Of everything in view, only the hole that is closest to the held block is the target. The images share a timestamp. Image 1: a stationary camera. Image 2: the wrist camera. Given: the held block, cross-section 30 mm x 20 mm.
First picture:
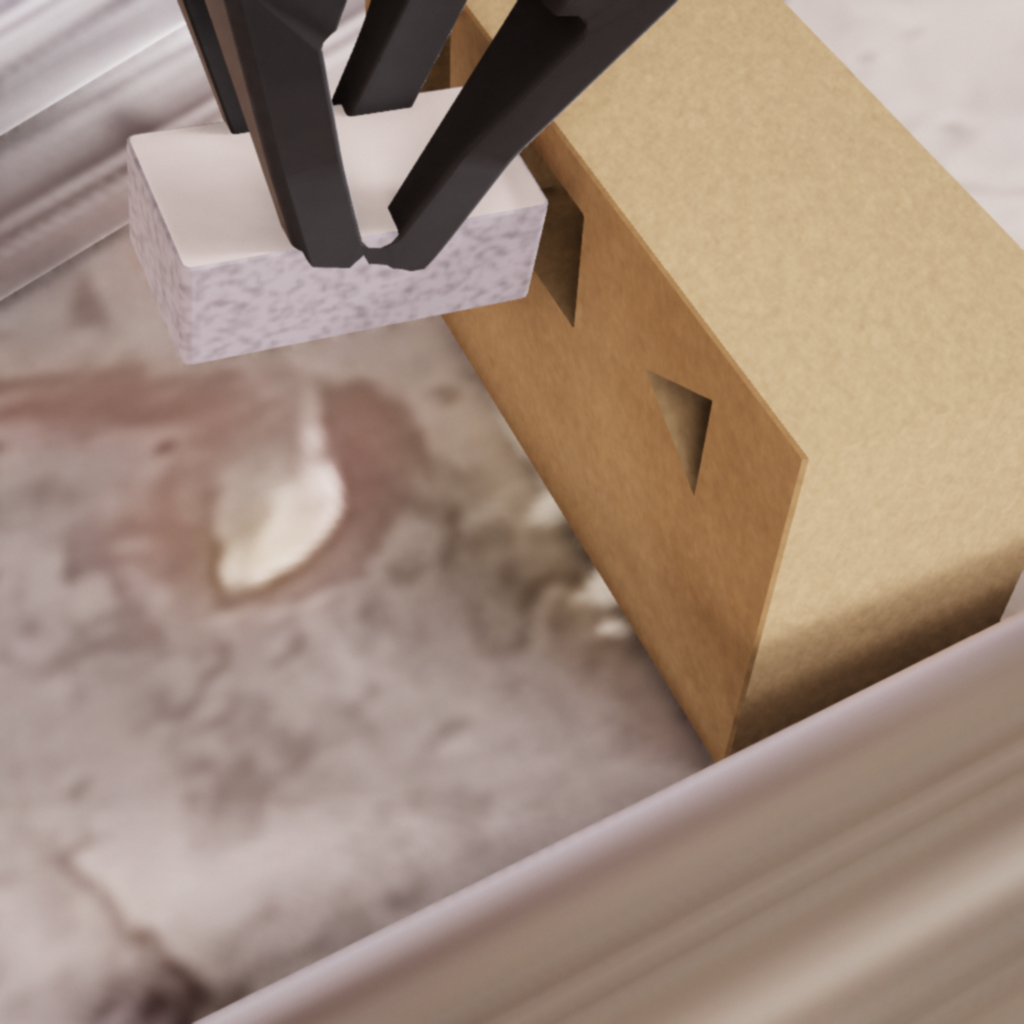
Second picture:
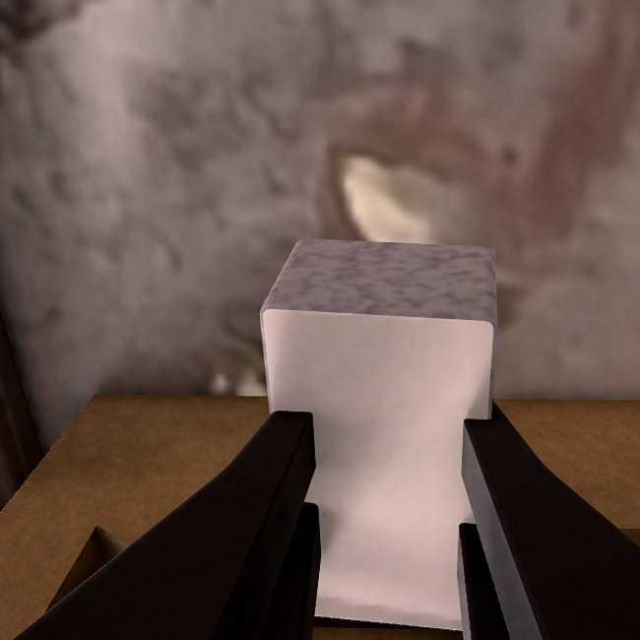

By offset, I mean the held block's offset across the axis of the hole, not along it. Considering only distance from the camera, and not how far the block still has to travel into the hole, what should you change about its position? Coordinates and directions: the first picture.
Move it farther from the camera
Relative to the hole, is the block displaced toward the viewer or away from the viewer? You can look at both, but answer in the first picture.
Toward the viewer
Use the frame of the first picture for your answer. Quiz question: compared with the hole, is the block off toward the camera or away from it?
Toward it
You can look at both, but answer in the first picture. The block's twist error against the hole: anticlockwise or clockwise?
The twist error is clockwise.
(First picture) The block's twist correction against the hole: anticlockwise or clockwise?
The twist correction is anticlockwise.
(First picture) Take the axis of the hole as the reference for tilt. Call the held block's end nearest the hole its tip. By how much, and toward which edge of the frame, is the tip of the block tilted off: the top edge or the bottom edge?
5° toward the bottom edge
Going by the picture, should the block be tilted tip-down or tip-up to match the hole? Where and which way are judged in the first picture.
tip-up
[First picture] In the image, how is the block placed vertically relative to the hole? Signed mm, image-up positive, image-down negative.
+4 mm
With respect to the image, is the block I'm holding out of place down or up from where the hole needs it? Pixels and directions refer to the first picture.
up
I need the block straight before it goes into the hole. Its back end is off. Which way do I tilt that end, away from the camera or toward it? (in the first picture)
Away from the camera.
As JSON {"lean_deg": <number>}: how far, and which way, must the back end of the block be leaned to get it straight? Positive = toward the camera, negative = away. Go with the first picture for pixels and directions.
{"lean_deg": -3}
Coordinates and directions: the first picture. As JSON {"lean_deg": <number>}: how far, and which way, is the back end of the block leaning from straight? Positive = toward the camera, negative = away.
{"lean_deg": 3}
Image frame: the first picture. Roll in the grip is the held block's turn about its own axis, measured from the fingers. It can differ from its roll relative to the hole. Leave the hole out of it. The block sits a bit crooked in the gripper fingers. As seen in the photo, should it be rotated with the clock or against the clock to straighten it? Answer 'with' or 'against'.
against
